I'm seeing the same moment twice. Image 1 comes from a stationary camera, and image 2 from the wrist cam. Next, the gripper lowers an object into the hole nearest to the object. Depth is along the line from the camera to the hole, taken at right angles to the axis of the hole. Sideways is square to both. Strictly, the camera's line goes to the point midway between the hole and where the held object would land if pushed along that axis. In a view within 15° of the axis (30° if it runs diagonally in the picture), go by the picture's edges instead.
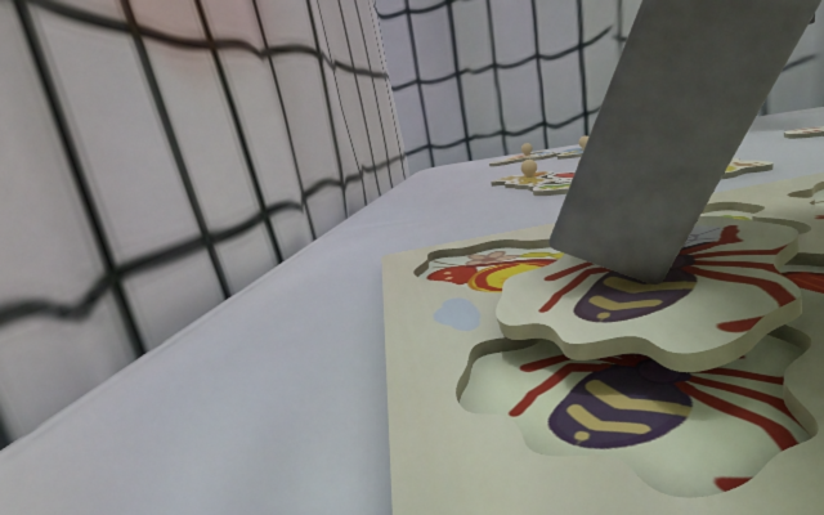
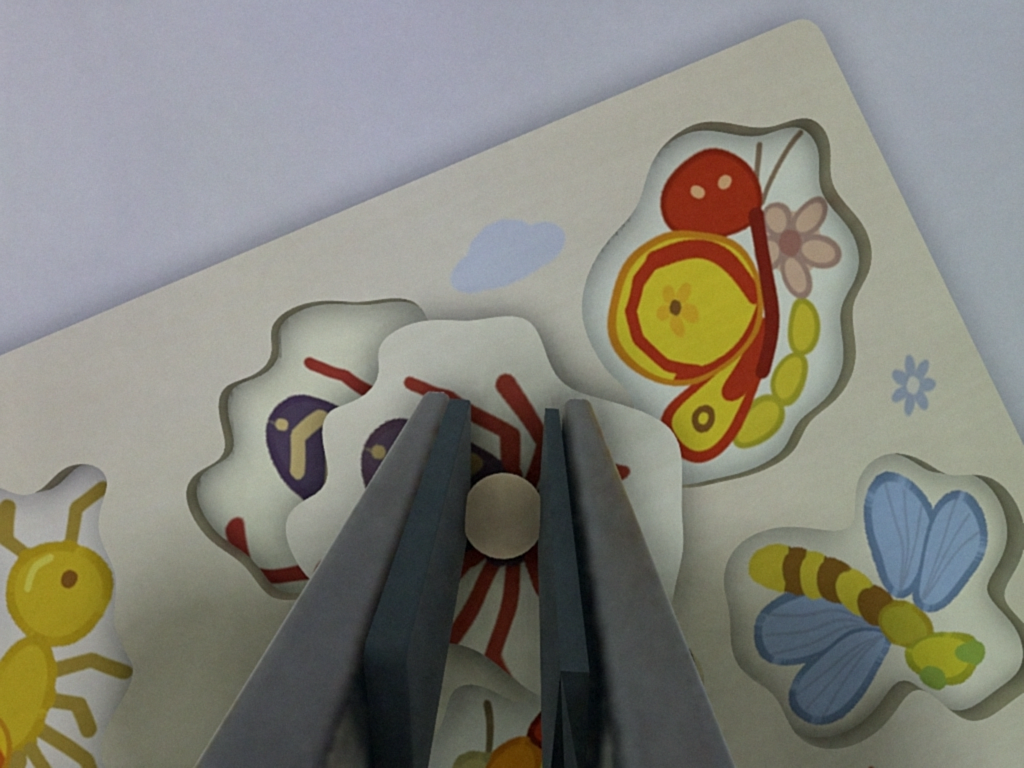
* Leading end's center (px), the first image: x=647, y=284
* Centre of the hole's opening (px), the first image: x=630, y=360
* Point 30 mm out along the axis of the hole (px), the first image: x=621, y=204
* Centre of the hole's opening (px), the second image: x=379, y=470
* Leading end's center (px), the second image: x=489, y=502
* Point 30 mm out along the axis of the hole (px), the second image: x=335, y=502
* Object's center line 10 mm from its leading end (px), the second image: x=486, y=508
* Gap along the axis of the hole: 7.6 mm
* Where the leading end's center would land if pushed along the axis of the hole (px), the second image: x=488, y=494
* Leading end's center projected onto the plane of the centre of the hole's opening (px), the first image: x=648, y=316
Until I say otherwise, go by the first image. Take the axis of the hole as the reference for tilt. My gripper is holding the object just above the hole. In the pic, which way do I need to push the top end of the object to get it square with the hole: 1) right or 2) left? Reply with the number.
1
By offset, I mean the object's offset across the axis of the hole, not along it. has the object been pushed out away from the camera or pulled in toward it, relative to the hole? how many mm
pushed out away from the camera, 20.1 mm
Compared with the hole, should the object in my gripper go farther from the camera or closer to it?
It should go closer to the camera.
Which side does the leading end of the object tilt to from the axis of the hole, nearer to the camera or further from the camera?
Further
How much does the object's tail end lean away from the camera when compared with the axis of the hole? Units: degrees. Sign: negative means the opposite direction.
-4.5
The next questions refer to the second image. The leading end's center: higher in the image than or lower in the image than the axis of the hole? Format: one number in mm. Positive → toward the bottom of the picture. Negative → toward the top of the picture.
4.7
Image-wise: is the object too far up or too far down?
Too far down
